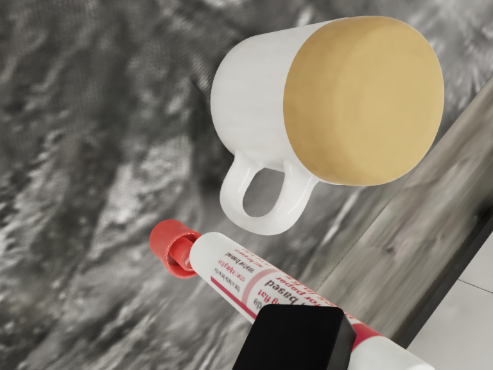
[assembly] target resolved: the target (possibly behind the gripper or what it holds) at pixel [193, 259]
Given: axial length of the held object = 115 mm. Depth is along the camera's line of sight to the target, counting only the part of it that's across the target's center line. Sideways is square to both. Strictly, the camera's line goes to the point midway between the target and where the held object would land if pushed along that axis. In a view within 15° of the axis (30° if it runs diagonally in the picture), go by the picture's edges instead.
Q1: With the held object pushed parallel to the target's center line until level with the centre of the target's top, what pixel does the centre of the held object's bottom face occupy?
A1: (207, 251)
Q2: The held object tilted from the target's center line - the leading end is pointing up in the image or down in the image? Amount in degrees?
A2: up, 0.2°
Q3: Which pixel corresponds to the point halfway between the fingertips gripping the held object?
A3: (329, 348)
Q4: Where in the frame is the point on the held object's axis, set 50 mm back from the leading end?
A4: (286, 311)
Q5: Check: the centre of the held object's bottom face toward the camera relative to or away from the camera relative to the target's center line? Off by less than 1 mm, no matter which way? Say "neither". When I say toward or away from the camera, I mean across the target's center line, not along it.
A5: away
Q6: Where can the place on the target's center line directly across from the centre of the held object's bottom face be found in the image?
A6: (195, 261)
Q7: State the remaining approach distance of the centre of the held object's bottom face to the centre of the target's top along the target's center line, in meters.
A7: 0.0021 m
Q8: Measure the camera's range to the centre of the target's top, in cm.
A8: 16.6 cm
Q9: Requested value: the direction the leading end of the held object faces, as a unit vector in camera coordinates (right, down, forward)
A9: [-0.49, -0.18, 0.85]
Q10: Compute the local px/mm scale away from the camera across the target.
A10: 2.3
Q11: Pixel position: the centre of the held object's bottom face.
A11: (210, 253)
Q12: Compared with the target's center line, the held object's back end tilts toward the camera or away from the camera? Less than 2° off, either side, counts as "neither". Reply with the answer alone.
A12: neither
